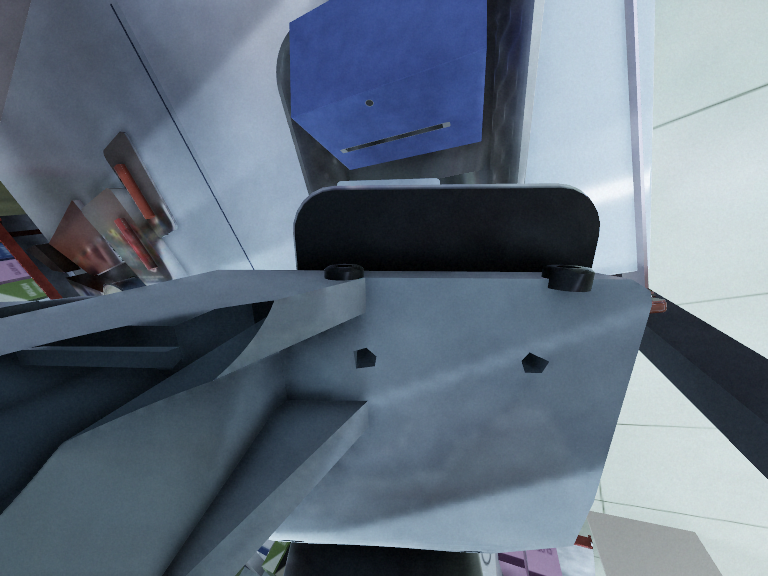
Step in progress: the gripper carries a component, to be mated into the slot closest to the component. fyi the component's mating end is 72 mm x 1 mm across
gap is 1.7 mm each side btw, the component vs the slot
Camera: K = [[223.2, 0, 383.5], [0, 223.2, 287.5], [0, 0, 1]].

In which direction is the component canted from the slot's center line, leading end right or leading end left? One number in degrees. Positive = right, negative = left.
0
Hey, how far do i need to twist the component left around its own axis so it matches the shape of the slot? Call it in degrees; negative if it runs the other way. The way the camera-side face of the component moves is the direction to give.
19
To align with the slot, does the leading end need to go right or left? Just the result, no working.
right
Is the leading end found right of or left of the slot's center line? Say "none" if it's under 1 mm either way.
left
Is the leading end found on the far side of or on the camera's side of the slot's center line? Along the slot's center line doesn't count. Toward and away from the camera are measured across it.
camera's side
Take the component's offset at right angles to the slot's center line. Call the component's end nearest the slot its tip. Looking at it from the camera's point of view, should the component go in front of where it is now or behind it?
behind
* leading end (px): (387, 179)
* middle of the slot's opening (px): (390, 139)
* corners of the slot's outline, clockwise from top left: (345, 148), (442, 123), (443, 127), (348, 151)
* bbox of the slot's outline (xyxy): [345, 123, 443, 151]
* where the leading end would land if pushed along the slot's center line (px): (387, 129)
